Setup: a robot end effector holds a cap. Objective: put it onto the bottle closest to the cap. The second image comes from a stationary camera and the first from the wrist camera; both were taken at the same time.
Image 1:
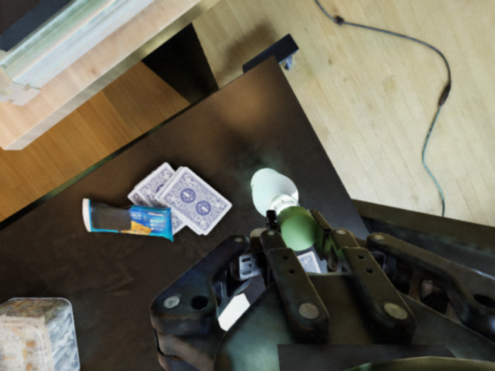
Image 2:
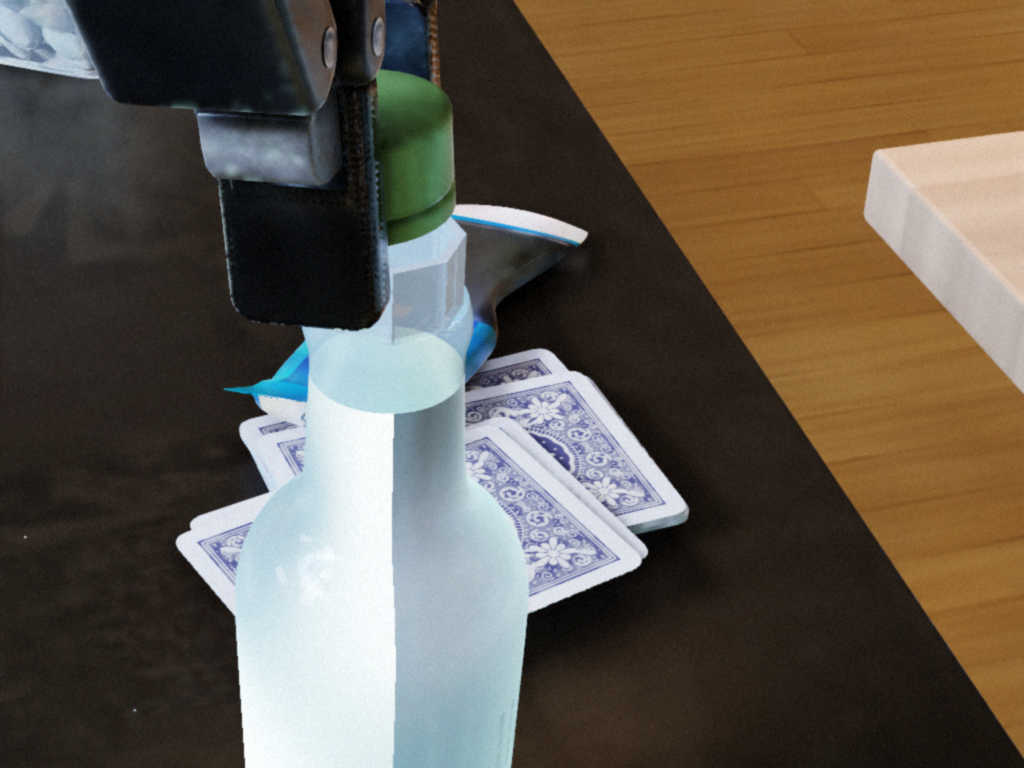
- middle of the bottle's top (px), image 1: [288, 216]
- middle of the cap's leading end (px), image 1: [293, 223]
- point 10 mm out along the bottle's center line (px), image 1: [291, 220]
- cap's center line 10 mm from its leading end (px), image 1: [296, 229]
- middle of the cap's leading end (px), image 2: [361, 205]
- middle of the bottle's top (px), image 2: [390, 233]
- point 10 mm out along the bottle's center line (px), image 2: [391, 174]
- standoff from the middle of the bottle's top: 5.5 mm
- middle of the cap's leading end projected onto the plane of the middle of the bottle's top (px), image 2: [361, 238]
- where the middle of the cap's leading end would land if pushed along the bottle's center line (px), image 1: [292, 220]
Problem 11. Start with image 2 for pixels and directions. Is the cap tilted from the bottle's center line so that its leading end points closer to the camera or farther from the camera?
closer
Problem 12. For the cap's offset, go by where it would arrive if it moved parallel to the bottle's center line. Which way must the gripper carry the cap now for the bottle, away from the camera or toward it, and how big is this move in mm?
Away from the camera, 1.5 mm.
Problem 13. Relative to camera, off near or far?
Near
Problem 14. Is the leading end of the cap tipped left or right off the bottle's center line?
right
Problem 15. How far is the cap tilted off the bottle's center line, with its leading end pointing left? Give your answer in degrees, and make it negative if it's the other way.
-3.7
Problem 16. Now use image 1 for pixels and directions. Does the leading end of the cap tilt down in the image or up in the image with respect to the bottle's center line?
up
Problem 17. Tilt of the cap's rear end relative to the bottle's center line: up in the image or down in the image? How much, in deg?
4.6 deg down
